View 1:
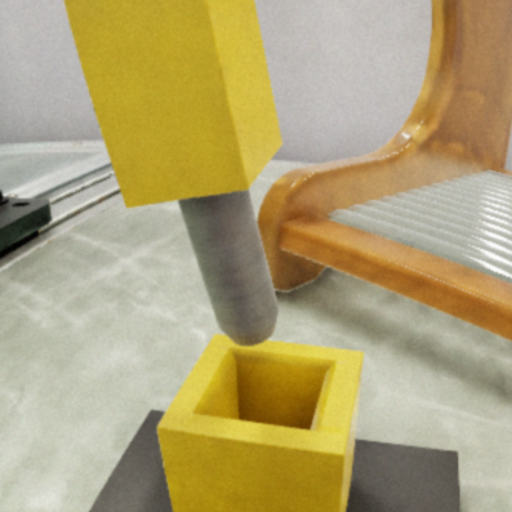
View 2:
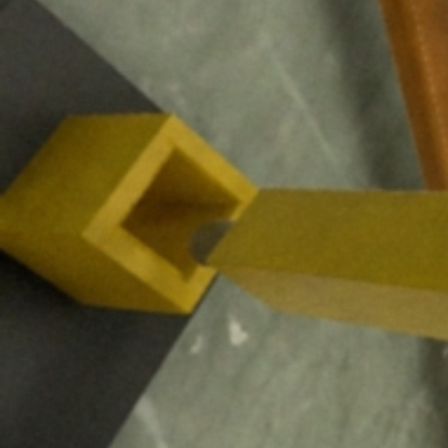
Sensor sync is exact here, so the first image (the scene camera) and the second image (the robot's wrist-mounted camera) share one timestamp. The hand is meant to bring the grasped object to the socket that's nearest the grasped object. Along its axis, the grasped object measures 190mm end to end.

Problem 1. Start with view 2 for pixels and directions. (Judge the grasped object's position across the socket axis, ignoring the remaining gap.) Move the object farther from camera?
Yes
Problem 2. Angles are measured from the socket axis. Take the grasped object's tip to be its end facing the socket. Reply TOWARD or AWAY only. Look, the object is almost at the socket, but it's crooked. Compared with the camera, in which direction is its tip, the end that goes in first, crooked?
AWAY
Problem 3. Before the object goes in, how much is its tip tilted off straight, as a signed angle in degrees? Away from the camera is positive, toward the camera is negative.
+14°
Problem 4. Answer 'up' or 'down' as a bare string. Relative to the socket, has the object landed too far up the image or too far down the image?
down
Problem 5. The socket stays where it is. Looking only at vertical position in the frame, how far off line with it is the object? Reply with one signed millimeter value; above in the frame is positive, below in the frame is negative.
-4.7 mm
